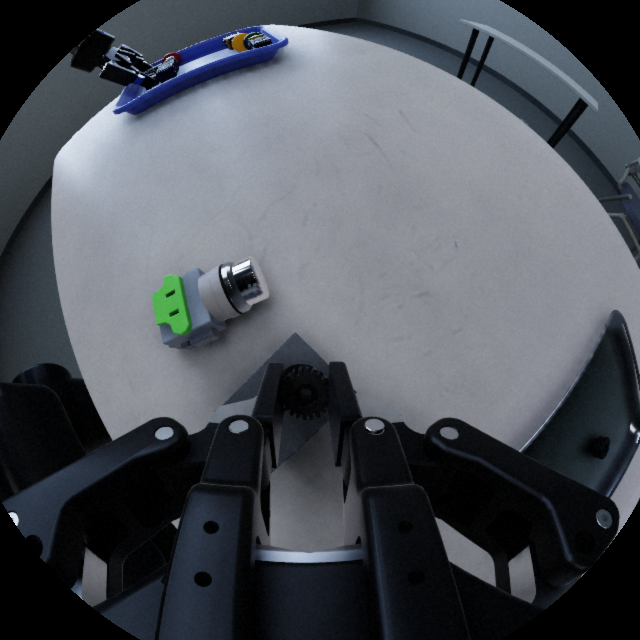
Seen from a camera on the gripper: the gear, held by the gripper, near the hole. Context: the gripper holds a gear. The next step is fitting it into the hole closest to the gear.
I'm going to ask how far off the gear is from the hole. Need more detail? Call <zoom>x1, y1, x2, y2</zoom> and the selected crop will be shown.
<zoom>230, 330, 350, 450</zoom>
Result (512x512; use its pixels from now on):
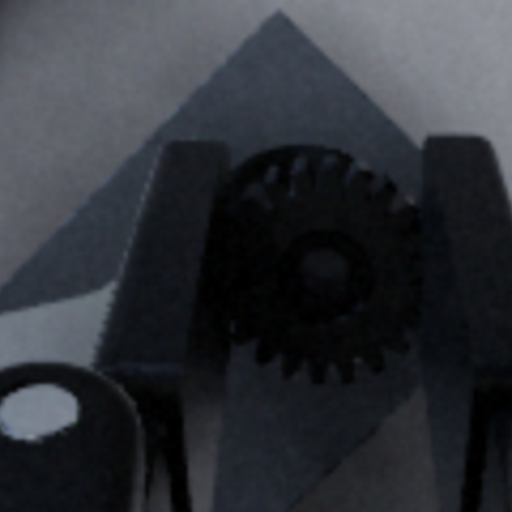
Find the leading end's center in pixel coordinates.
(324, 256)
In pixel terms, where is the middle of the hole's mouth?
(301, 249)
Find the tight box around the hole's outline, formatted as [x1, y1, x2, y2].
[197, 144, 407, 352]
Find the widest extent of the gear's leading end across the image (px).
207
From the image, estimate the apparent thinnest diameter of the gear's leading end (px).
199
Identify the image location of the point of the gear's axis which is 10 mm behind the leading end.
(324, 273)
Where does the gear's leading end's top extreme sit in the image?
(324, 153)
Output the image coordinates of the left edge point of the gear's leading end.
(220, 255)
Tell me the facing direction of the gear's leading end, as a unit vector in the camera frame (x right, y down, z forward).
[-0.05, 0.11, 0.99]
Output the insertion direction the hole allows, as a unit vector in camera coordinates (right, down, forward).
[0.03, 0.20, 0.98]
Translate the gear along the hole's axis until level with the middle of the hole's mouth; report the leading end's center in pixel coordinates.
(328, 252)
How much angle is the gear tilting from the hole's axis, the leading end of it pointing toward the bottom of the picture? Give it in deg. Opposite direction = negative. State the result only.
-6
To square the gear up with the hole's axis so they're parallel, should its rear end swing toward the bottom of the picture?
no
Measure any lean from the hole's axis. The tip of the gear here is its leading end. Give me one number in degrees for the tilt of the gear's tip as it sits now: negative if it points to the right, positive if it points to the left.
+5°
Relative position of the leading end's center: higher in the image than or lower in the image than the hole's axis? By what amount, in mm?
0.4 mm lower
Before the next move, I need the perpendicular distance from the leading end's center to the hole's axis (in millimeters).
3.0
